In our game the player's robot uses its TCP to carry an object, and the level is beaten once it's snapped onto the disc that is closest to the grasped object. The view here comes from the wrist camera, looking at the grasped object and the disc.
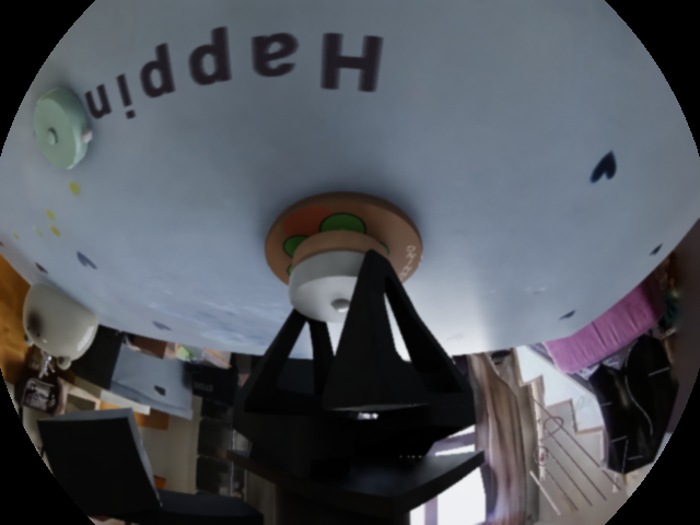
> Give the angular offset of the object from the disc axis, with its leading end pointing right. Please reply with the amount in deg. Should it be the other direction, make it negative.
-1
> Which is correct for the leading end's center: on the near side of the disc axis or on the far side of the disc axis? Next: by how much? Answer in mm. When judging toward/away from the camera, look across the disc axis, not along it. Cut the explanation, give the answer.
Near side, 2.4 mm
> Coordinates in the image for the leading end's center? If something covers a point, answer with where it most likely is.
[341, 279]
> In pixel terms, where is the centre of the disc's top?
[340, 281]
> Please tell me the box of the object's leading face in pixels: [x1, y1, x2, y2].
[293, 249, 389, 302]
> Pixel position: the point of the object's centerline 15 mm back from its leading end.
[341, 303]
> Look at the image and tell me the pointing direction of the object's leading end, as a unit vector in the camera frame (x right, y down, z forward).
[-0.03, -0.80, 0.59]
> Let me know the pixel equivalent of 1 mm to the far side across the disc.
1.0
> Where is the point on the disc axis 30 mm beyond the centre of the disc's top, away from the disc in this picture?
[340, 330]
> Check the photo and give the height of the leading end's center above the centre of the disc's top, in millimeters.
0.7 mm
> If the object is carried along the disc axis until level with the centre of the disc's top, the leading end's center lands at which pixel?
[341, 278]
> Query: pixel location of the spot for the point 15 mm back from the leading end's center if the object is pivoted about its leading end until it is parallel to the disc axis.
[340, 303]
